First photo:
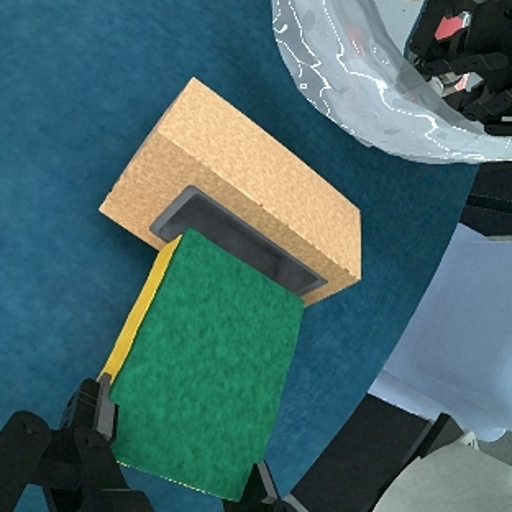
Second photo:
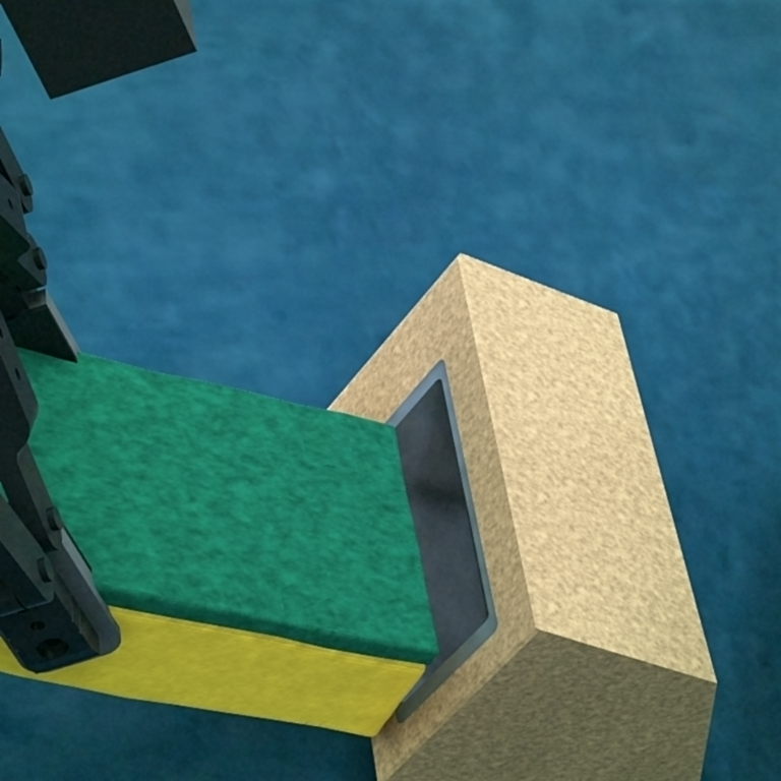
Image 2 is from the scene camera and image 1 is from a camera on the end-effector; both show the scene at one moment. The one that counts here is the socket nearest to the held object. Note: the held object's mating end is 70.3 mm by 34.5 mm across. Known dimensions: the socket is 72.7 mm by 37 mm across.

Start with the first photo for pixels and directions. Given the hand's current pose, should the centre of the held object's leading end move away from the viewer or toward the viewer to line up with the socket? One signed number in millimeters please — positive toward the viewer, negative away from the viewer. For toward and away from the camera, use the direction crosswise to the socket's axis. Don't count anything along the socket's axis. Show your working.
The first photo: leading end at (231, 275), socket at (237, 256)
The second photo: leading end at (388, 579), socket at (419, 538)
Let g be the gap along the axis, d the offset away from the first photo's camera, and s the offset to the right in the first photo
s ≈ -0.2 mm
In the first photo it looks 9.4 mm out along the axis: 0.77 g + 0.63 d = 9.4
In the second photo it looks 11.1 mm across the axis (down is positive): 0.96 d + 0.27 s = 11.1
Solving: g = 2.7 mm, d = 11.6 mm
So: 11.6
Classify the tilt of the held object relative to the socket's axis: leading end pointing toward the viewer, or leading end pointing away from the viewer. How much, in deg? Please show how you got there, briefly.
Leading end at (231, 275)
50 mm back along its center line: (197, 368)
If it were straight, that would be at (204, 366)
The difference has a component of 4.6 px away from the viewer
At about 0.89 px/mm, that's 4.6 / 0.89 = 5.2 mm
Its rear end leans asin(5.2 / 50) = 6° that way, so its leading end points toward the viewer
So: Toward, 6 degrees
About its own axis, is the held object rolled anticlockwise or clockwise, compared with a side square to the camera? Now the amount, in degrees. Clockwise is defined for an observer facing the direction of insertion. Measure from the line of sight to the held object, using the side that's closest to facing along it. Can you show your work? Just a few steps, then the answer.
Across its leading end, its midline runs from (173, 237) to (284, 307)
Square to the camera, that would run from (165, 251) to (298, 297)
So it's rolled about 25° clockwise
So: Clockwise, 25 degrees
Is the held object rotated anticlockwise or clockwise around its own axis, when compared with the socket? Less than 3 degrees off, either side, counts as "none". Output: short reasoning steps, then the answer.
Across its leading end, its midline runs from (173, 237) to (284, 307)
Matched to the socket, that would run from (174, 237) to (282, 307)
So it's rolled about 1° anticlockwise
So: none
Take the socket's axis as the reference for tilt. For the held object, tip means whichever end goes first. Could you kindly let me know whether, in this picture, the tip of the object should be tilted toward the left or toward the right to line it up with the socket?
The tip should be tilted toward the left.
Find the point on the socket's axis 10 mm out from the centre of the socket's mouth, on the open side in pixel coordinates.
(233, 273)
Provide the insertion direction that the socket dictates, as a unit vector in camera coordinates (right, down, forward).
[0.30, -0.65, 0.70]
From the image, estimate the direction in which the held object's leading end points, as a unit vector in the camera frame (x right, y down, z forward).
[0.35, -0.70, 0.62]
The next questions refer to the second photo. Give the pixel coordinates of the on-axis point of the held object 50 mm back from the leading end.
(189, 538)
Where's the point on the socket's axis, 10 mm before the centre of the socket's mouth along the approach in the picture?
(383, 527)
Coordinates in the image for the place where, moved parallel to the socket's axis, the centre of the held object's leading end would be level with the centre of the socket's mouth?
(398, 582)
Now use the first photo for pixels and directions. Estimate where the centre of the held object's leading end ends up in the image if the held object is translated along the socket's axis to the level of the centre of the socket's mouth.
(233, 270)
